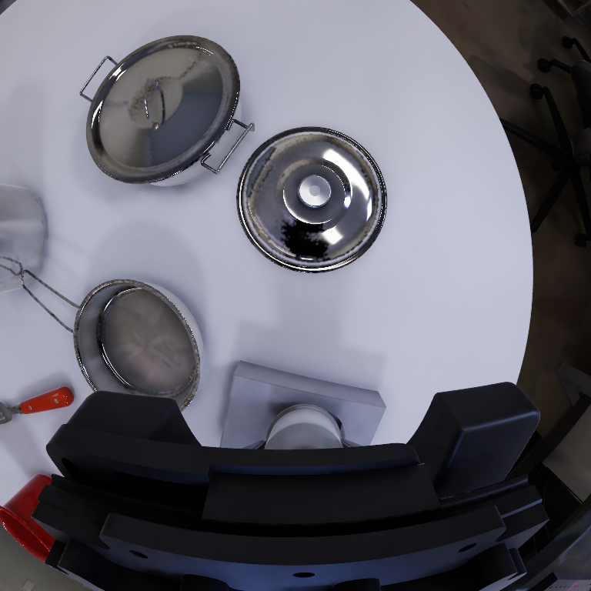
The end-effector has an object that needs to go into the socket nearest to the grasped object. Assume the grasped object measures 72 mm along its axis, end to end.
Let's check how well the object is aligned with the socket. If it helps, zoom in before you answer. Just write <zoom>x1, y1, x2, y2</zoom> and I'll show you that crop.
<zoom>190, 350, 360, 520</zoom>
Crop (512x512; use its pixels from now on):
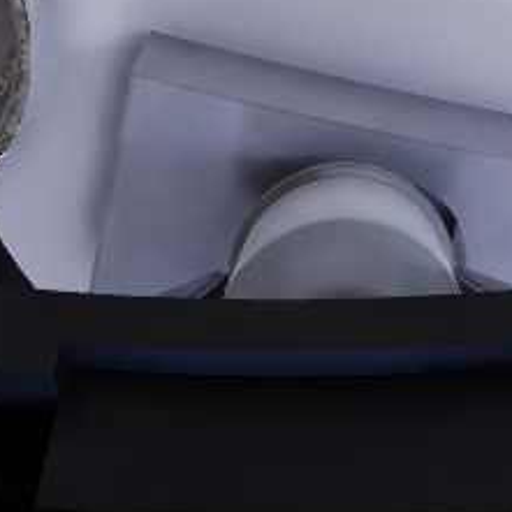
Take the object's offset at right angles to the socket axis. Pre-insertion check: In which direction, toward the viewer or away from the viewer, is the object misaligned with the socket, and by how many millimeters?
Toward the viewer, 8 mm
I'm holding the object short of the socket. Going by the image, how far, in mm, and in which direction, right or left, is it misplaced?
4 mm, left
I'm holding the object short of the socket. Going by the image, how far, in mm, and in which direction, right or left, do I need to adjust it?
4 mm, right
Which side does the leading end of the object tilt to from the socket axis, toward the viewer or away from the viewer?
Away
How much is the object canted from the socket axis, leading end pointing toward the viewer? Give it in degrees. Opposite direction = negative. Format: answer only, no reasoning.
-24.5
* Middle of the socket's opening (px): [360, 267]
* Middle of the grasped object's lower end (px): [341, 273]
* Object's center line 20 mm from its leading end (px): [343, 296]
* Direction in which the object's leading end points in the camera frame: [0.01, 0.26, 0.96]
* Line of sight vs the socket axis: 36.5°
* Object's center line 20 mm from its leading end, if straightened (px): [343, 335]
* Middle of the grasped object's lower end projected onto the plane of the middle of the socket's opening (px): [340, 240]
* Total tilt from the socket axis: 24.5°
